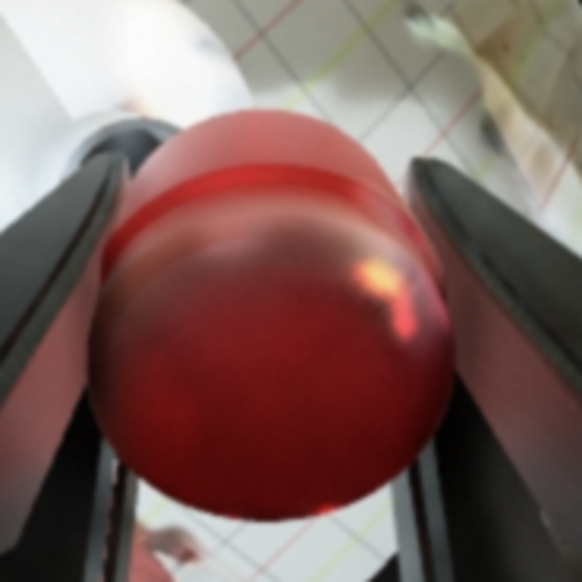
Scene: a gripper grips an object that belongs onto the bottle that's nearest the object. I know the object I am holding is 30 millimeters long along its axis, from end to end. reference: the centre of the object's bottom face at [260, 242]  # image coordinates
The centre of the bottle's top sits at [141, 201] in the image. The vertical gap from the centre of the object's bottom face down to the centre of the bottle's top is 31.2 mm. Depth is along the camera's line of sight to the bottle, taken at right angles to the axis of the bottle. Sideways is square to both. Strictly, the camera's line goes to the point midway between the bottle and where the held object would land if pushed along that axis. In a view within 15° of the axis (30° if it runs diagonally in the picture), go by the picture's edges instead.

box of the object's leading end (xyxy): [119, 106, 401, 365]
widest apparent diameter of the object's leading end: 282 px
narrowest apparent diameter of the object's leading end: 258 px
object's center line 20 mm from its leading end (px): [268, 330]
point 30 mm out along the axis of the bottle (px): [227, 246]
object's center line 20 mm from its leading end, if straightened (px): [366, 288]
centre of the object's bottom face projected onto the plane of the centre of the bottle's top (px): [163, 197]

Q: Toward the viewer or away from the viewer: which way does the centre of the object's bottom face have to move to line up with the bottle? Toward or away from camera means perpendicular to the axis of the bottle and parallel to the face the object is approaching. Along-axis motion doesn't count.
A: toward

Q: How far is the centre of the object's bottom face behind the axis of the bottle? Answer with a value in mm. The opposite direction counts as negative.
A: 2.5

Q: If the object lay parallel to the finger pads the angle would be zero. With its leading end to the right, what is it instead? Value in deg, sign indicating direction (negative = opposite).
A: 0.1

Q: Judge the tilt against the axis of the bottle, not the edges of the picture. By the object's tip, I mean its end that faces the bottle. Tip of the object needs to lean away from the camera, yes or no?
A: No

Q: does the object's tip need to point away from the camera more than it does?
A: no

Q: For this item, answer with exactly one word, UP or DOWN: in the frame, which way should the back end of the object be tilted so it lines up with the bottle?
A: UP

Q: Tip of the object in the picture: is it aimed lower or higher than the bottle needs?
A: higher
